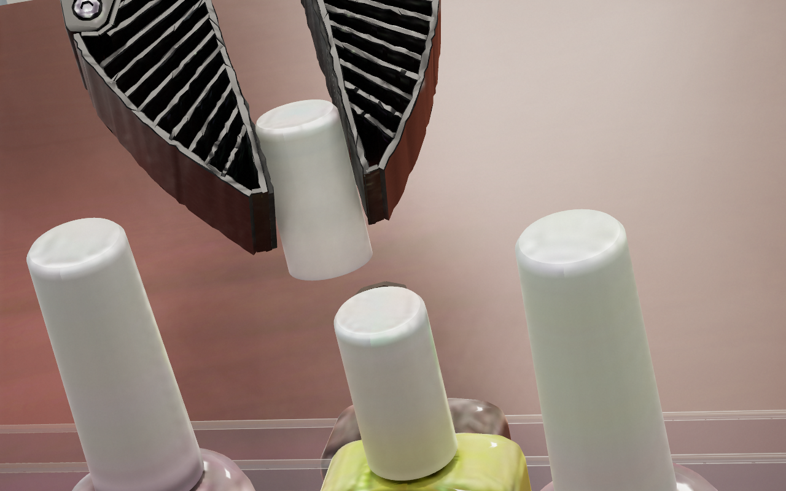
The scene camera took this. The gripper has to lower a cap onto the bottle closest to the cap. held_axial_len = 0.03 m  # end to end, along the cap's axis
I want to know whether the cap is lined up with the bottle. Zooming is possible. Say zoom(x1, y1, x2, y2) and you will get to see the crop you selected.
zoom(130, 60, 490, 420)
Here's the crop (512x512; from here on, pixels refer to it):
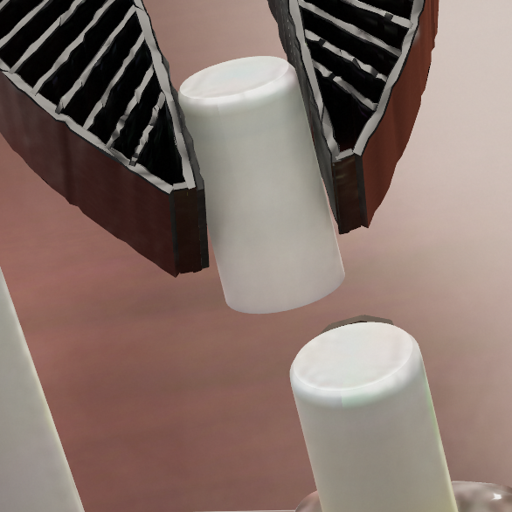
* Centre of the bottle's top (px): [354, 339]
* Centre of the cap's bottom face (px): [285, 286]
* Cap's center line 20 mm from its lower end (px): [251, 148]
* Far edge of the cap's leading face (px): [280, 264]
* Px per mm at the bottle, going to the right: 7.4
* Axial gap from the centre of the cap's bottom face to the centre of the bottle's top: 11.5 mm
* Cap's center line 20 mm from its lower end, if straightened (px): [252, 156]
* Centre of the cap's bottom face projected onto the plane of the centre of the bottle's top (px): [303, 358]
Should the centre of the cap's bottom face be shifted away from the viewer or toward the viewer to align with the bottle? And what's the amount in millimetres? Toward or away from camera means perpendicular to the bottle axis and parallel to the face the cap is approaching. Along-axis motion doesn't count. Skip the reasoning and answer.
Away, 1.7 mm
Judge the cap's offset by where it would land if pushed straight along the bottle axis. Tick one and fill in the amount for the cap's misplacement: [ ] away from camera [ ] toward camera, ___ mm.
Toward camera, 1.7 mm
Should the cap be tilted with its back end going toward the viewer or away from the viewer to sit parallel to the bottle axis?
Toward
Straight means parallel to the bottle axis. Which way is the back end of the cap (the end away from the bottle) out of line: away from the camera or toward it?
Away from the camera
